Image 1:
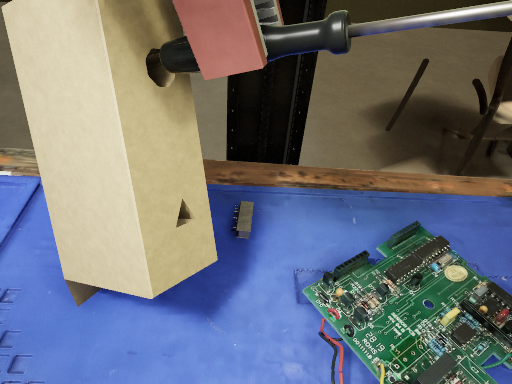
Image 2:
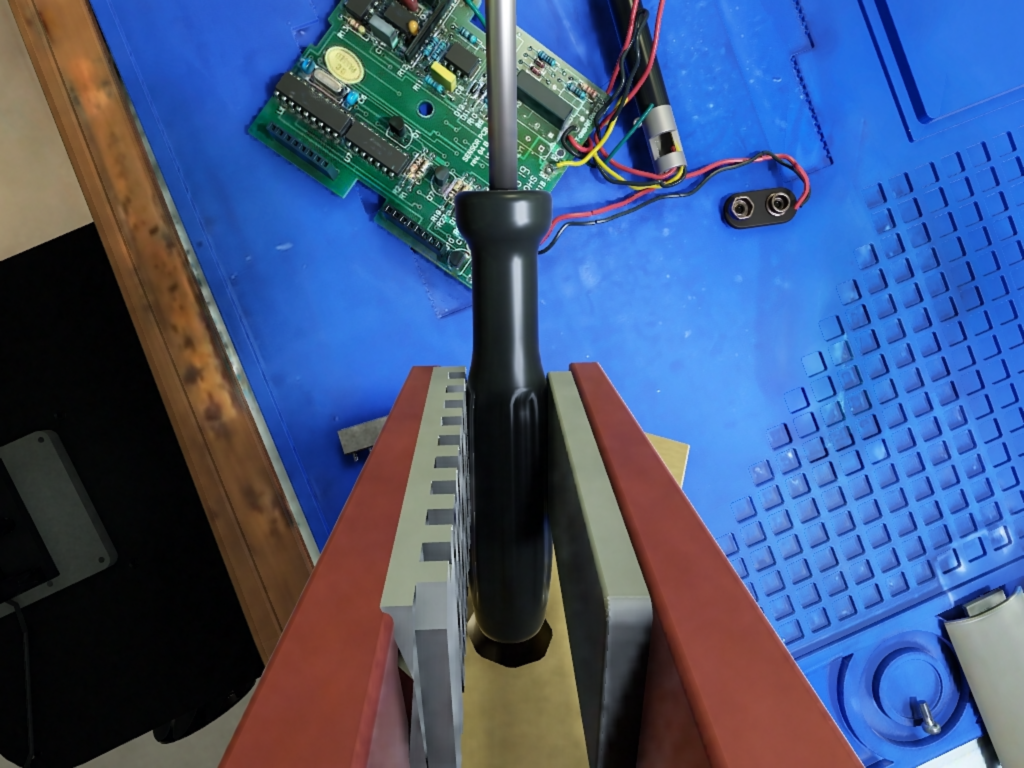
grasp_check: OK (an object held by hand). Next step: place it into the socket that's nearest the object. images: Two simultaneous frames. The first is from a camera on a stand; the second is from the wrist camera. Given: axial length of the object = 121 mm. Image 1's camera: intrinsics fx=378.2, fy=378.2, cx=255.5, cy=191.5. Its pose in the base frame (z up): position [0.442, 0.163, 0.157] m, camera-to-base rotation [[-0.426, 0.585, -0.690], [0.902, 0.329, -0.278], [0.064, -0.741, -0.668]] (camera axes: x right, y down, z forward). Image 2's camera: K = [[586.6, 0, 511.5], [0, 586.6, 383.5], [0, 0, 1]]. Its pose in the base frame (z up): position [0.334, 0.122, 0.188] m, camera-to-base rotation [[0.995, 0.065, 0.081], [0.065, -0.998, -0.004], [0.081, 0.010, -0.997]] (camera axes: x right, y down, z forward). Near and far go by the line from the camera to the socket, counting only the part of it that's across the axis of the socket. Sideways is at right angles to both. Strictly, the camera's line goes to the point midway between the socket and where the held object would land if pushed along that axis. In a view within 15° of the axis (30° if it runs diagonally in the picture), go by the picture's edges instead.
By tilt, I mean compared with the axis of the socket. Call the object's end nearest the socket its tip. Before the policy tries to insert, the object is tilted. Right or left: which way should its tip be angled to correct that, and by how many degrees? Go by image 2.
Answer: Left, 8 degrees
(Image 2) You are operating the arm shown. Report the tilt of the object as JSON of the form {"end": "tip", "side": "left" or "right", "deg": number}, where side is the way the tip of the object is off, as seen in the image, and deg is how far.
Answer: {"end": "tip", "side": "right", "deg": 8}
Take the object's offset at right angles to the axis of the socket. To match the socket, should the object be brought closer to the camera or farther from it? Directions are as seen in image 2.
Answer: Farther
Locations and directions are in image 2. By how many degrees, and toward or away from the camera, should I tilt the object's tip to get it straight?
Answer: 6 degrees, away from the camera.
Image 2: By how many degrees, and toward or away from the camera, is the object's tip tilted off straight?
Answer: 6 degrees, toward the camera.
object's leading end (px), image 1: (165, 58)
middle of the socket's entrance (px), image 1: (160, 68)
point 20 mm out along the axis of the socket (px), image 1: (206, 55)
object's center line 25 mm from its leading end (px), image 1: (234, 48)
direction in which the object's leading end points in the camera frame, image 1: [-0.92, -0.02, 0.40]
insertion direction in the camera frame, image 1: [-0.83, 0.00, 0.56]
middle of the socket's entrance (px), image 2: (509, 630)
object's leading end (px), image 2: (510, 625)
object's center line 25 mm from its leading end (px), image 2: (508, 467)
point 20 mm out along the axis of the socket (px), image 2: (527, 523)
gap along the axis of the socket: 4 mm
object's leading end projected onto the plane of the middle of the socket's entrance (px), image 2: (507, 643)
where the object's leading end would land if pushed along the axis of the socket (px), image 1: (158, 60)
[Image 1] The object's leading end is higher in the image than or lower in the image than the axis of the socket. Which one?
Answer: higher
